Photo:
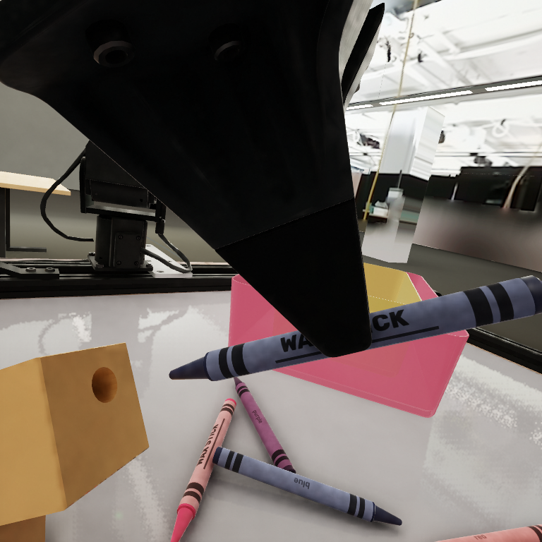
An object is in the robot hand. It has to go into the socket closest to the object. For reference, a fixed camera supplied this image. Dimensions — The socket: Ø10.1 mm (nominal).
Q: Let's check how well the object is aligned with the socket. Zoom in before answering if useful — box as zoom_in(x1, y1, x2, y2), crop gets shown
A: zoom_in(70, 280, 280, 490)
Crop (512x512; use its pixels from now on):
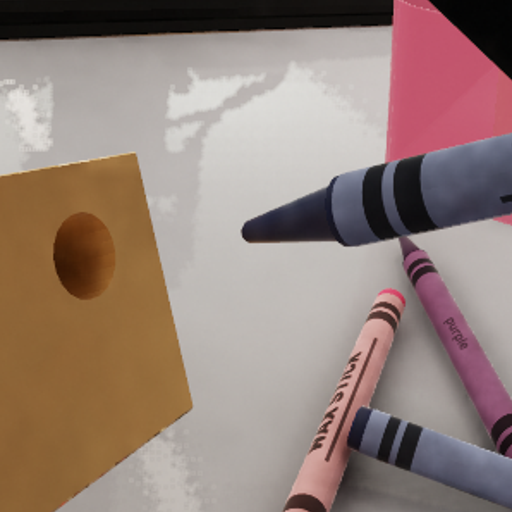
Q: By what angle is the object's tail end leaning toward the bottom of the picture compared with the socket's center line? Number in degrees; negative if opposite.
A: 3
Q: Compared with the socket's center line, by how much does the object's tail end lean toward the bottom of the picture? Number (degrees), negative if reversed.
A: 3
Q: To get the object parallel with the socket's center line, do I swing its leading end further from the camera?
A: no
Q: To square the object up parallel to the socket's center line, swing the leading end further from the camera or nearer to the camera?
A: nearer
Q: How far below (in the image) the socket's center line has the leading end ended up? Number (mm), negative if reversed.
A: 3
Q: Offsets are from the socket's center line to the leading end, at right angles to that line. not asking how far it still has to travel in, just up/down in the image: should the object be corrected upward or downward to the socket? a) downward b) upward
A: b
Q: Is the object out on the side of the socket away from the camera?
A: Yes
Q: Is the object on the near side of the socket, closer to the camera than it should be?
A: No
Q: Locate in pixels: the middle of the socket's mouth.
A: (85, 255)
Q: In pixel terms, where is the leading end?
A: (245, 232)
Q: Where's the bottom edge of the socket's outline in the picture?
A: (93, 298)
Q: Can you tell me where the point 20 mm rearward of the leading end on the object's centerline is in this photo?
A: (394, 199)
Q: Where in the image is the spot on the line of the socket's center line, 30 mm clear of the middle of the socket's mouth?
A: (310, 186)
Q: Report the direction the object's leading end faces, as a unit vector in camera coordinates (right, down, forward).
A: [-0.92, 0.28, 0.29]
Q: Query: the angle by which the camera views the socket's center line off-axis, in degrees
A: 50
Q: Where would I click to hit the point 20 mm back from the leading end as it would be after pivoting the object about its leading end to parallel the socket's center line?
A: (399, 186)
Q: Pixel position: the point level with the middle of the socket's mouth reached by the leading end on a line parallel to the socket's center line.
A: (109, 273)
